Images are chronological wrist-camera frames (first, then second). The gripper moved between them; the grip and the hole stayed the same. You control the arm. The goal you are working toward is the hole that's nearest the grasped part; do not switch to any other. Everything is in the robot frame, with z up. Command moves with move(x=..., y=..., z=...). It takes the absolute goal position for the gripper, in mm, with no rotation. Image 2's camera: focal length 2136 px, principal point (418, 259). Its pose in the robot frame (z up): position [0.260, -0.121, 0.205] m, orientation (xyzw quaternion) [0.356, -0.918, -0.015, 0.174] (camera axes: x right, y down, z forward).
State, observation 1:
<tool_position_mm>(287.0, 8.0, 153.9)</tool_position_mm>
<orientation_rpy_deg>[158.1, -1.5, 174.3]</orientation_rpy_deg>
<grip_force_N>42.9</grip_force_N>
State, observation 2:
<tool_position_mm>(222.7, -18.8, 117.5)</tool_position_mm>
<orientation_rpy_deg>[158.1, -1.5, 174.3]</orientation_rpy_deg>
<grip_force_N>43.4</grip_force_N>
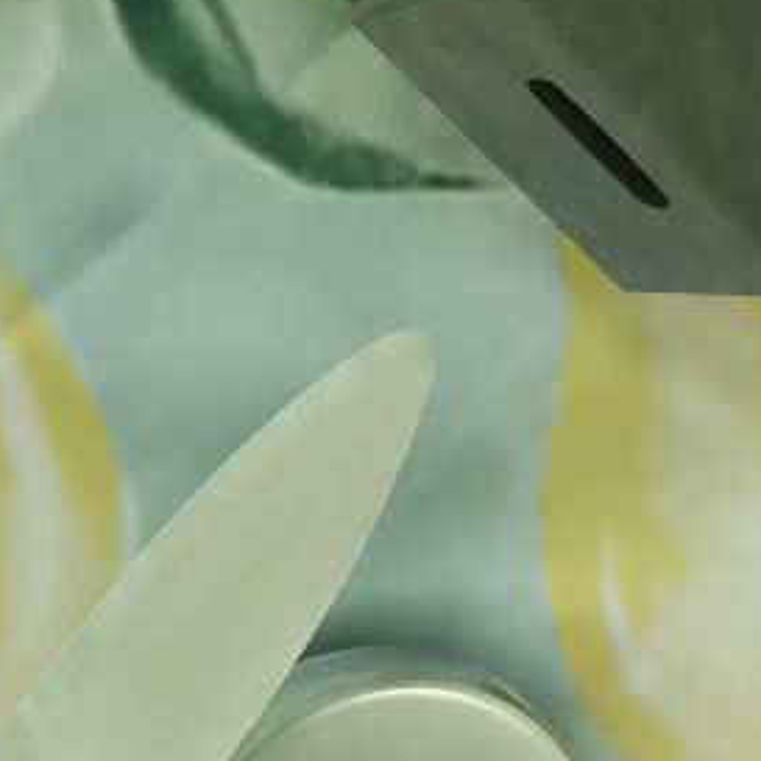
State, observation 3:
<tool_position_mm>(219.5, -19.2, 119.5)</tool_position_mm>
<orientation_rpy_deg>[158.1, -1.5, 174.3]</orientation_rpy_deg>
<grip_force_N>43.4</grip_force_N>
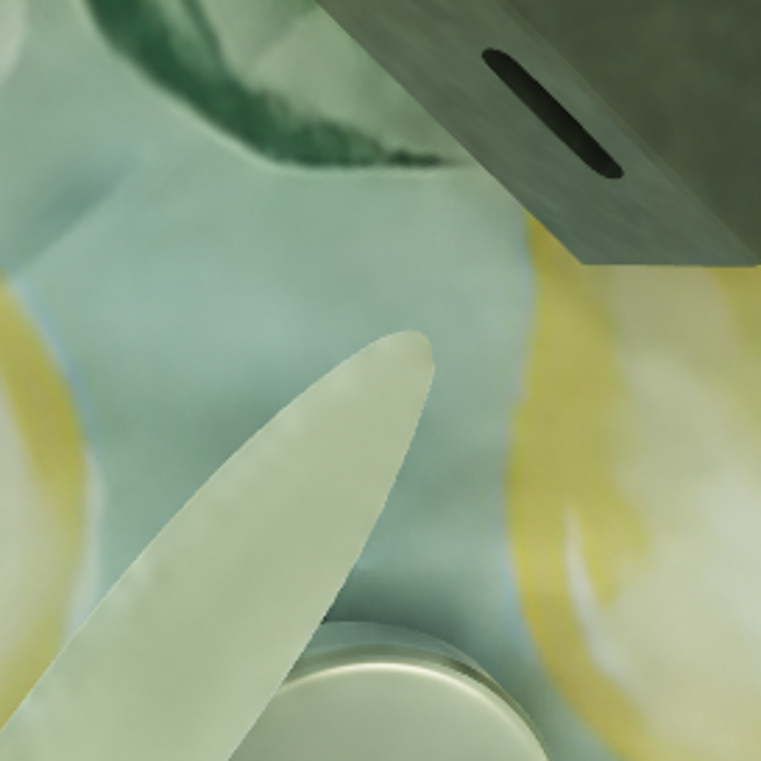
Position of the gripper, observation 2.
(222.7, -18.8, 117.5)
